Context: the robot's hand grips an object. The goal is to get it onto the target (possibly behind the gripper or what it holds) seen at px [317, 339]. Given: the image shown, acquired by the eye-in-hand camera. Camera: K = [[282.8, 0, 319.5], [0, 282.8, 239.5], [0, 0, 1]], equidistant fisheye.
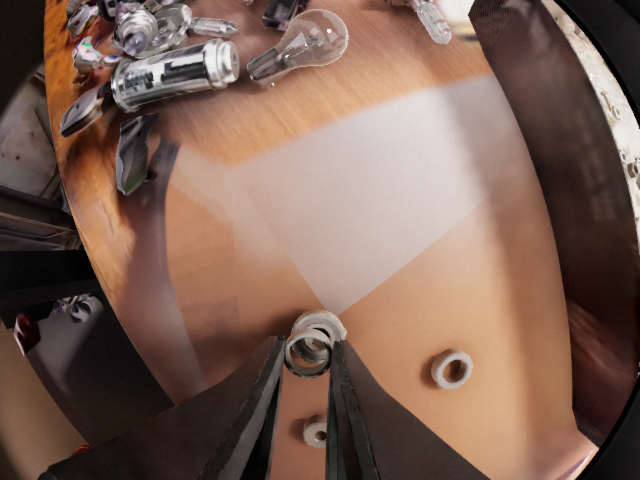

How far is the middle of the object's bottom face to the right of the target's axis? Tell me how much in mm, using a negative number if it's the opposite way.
-3.1
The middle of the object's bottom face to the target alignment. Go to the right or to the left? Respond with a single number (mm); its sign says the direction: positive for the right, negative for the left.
+3.1
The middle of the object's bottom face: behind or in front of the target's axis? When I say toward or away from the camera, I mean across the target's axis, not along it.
Behind
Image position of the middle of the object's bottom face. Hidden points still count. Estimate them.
[308, 349]
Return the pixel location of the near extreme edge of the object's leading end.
[310, 327]
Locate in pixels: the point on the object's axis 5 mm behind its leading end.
[308, 355]
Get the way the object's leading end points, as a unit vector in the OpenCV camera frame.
[0.01, 0.01, 1.00]
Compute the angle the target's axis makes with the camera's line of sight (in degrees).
19.4 degrees
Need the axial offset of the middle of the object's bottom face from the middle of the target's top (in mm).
7.0 mm
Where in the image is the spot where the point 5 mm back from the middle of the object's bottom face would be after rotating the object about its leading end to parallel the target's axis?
[307, 355]
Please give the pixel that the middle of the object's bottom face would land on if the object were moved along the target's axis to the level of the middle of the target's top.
[309, 343]
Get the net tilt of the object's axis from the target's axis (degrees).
0.4 degrees
